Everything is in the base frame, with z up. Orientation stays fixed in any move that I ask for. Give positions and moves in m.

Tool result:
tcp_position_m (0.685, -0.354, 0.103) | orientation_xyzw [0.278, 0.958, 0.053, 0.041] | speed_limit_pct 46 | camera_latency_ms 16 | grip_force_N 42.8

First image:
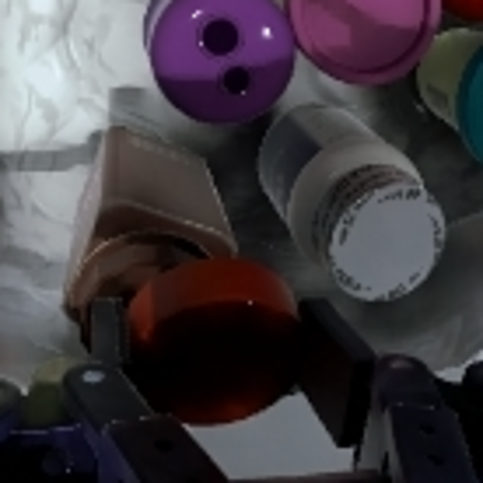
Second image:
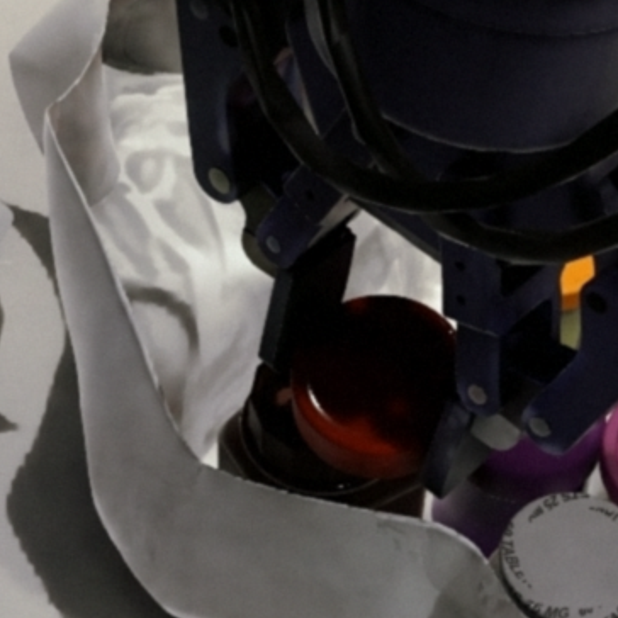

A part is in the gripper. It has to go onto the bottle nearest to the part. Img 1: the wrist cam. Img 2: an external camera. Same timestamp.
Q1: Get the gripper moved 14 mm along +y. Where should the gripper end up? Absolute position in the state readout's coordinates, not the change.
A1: (0.685, -0.340, 0.103)
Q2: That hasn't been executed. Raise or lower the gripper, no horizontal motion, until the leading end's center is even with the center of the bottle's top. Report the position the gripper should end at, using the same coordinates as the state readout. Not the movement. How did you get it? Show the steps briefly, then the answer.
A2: Now at (0.685, -0.354, 0.103)
Move by (0.000, 0.000, -0.007)
x: 0.685 + 0.000 = 0.685
y: -0.354 + 0.000 = -0.354
z: 0.103 - 0.007 = 0.096
Final answer: (0.685, -0.354, 0.096)
